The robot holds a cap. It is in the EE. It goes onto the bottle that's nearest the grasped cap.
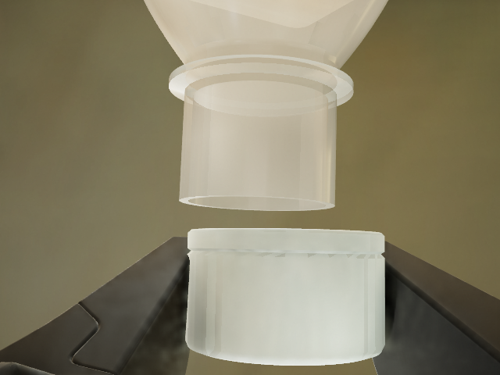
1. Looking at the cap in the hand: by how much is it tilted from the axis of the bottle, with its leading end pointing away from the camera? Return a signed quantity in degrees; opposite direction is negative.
-1

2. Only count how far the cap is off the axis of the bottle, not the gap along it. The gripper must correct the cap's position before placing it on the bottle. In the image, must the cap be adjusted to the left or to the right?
To the left

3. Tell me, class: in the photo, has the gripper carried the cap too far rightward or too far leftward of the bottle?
It has carried it too far rightward.

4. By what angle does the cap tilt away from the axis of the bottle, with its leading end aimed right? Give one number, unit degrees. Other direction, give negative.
-1

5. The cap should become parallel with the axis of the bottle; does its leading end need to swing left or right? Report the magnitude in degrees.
right, 1 deg

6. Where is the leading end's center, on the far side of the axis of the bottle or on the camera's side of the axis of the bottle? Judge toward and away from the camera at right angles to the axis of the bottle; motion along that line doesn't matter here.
far side

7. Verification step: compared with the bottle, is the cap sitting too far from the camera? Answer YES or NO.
YES
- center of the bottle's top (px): [256, 204]
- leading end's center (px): [285, 231]
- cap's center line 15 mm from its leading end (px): [284, 323]
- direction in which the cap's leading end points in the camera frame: [0.02, -0.99, 0.10]
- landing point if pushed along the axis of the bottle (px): [286, 208]
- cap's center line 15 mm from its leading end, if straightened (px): [282, 323]
